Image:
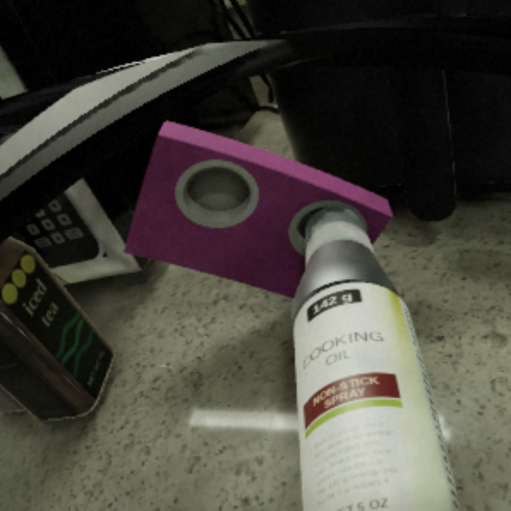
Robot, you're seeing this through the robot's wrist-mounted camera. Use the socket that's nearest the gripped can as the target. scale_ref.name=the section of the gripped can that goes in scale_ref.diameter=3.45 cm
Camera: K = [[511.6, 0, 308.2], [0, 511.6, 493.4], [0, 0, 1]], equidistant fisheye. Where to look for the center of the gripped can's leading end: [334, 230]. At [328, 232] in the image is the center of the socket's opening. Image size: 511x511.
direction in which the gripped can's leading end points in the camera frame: [-0.05, -0.86, 0.51]
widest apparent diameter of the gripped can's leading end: 58 px
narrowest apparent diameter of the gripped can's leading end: 48 px
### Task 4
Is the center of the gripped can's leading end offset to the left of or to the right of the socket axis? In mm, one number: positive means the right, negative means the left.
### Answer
3.5
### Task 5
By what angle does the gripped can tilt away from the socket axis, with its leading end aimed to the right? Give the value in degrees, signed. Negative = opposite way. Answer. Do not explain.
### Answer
-1
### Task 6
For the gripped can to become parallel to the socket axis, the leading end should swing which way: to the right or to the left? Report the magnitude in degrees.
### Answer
right, 1°
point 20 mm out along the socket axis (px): [330, 252]
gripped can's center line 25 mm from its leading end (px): [338, 252]
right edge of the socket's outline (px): [360, 229]
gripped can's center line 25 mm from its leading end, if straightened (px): [337, 255]
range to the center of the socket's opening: 30.8 cm
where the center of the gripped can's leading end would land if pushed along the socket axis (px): [334, 229]
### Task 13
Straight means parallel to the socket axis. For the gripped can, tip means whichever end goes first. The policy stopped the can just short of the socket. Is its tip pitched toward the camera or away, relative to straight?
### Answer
Its tip is pitched away from the camera.
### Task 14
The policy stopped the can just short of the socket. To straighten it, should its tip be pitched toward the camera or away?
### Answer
Its tip should be pitched toward the camera.
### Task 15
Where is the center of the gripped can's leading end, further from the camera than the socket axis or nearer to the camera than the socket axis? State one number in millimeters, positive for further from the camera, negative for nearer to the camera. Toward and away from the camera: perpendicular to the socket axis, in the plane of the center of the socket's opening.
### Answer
-1.9
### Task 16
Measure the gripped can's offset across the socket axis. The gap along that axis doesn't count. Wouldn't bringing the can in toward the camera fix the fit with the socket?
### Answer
No
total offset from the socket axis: 4.0 mm
